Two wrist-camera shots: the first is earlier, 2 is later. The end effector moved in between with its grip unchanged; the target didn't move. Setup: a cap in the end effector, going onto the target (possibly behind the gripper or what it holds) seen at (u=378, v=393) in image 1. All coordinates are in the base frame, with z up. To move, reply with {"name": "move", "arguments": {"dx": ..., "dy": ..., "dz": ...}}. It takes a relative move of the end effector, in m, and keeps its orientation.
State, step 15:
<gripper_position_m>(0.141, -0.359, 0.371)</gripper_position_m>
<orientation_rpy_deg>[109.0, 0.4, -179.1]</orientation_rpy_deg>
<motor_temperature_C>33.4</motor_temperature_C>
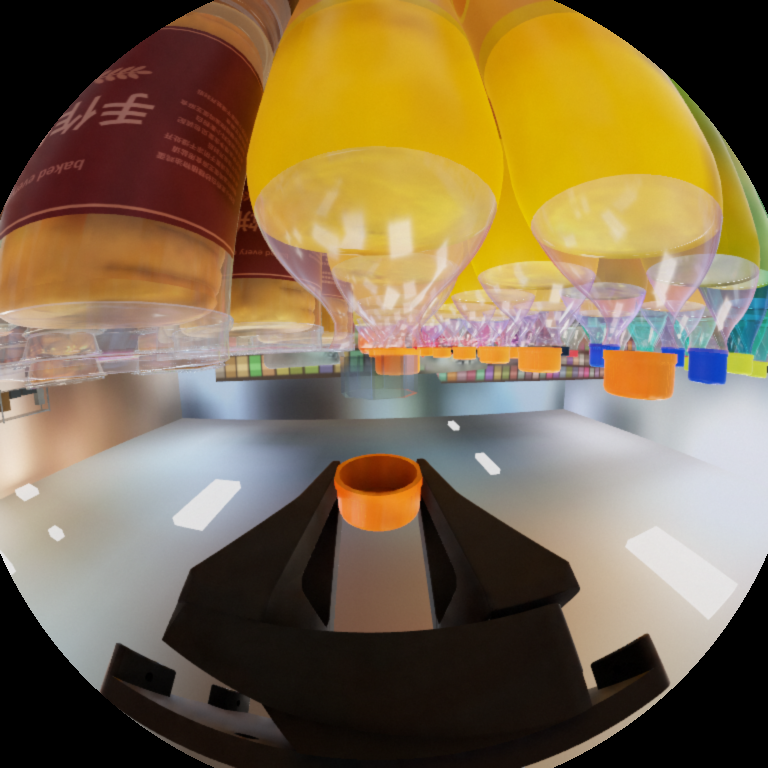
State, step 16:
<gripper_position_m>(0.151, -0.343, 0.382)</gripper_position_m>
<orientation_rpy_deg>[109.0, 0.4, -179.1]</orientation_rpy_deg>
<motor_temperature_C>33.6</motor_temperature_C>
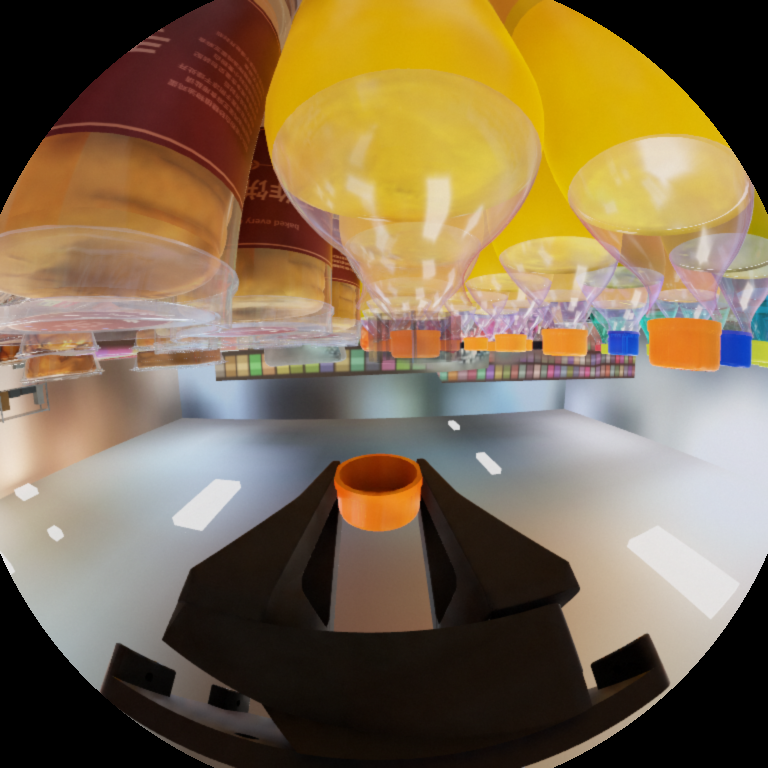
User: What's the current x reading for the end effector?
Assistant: 0.151 m
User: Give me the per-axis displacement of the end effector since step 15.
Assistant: (0.010, 0.016, 0.011)
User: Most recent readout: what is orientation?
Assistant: [109.0, 0.4, -179.1]
